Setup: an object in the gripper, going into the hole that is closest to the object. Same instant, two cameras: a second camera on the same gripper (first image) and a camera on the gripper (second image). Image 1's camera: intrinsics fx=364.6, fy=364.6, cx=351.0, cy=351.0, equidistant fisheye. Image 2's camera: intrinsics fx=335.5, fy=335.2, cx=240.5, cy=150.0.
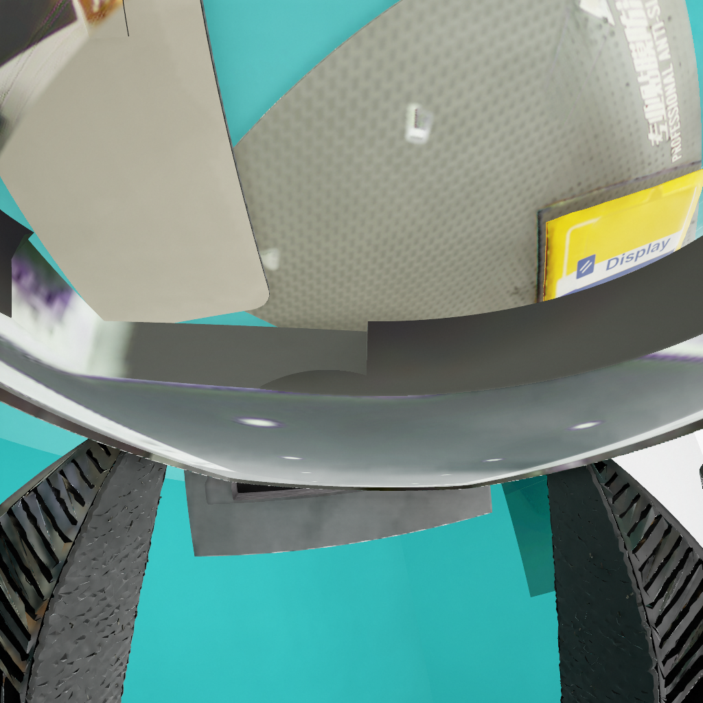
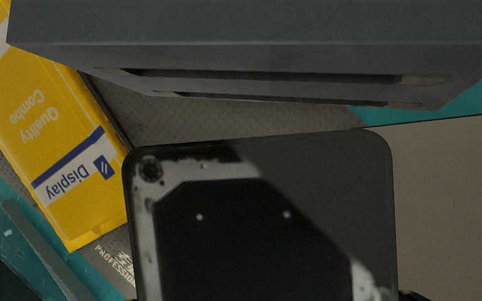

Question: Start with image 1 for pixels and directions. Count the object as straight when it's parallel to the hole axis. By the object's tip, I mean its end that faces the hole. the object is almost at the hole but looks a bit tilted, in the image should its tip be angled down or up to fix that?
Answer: its tip should be angled up.
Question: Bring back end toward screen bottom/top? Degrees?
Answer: Toward screen bottom, 9°
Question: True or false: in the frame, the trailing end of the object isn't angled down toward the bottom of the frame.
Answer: True
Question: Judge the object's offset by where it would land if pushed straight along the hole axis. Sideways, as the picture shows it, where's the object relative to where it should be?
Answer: Too far left
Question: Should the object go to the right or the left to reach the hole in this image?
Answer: The right
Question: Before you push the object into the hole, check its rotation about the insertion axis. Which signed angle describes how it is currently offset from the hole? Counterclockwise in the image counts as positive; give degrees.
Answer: -9°
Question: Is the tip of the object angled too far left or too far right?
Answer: Too far right
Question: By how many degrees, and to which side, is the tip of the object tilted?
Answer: 10° to the right
